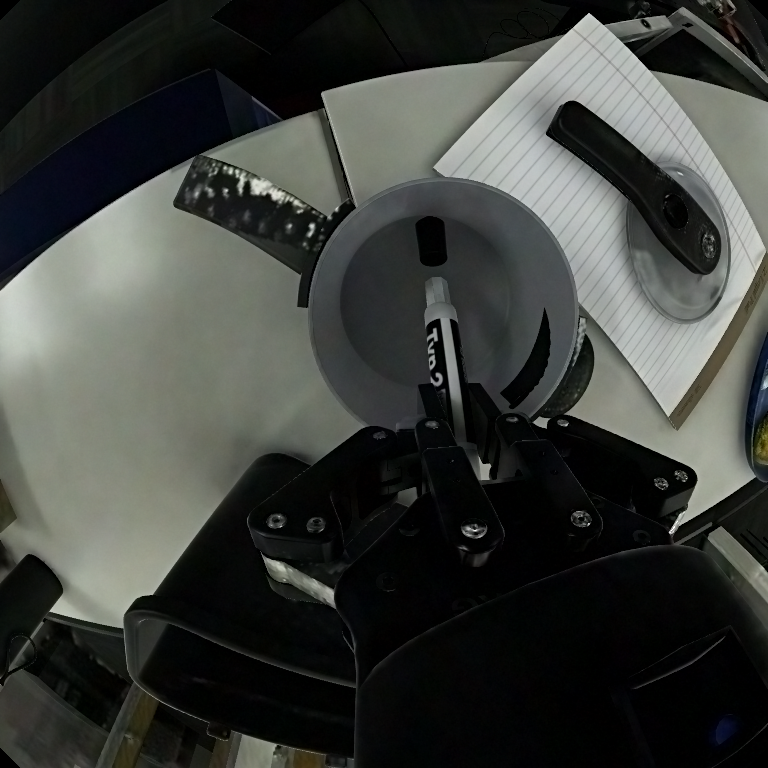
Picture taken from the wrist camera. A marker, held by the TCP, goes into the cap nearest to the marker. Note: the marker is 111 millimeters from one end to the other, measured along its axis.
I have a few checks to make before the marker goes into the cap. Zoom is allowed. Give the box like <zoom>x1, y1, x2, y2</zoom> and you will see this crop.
<zoom>360, 220, 490, 350</zoom>
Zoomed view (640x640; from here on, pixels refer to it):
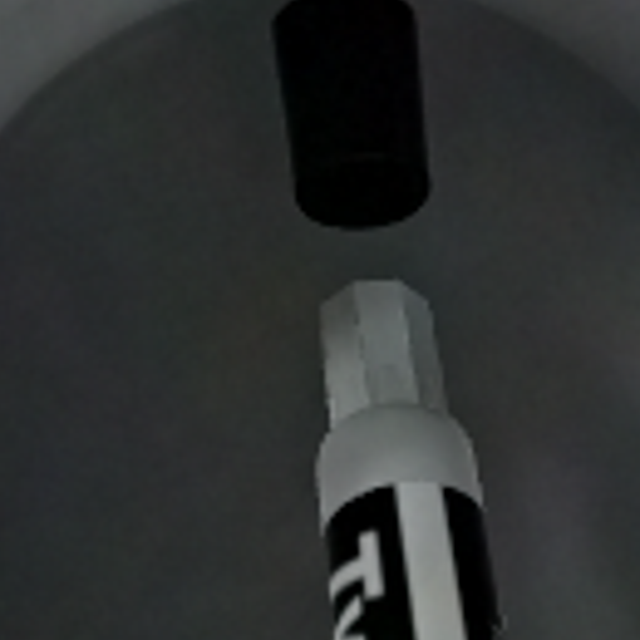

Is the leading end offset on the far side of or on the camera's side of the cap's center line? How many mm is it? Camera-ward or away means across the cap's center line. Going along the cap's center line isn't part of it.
3.7 mm to the far side

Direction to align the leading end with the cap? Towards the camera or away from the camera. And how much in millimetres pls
3.7 mm towards

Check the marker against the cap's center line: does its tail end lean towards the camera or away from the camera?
Towards

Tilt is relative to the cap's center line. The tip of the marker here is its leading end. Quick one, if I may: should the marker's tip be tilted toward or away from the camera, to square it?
Toward

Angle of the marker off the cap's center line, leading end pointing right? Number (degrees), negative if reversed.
-2.3

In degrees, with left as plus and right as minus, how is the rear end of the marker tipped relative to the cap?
-2.3°

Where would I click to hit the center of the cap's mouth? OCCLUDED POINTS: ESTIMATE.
(362, 194)

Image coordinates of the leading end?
(373, 318)

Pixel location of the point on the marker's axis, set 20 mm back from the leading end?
(393, 454)

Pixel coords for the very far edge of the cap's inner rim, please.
(366, 225)

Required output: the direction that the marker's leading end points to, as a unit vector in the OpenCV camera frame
[-0.03, -0.88, 0.46]

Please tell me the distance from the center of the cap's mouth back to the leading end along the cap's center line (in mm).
14.6

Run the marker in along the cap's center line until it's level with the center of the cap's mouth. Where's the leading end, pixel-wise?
(362, 212)

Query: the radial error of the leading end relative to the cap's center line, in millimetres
3.8
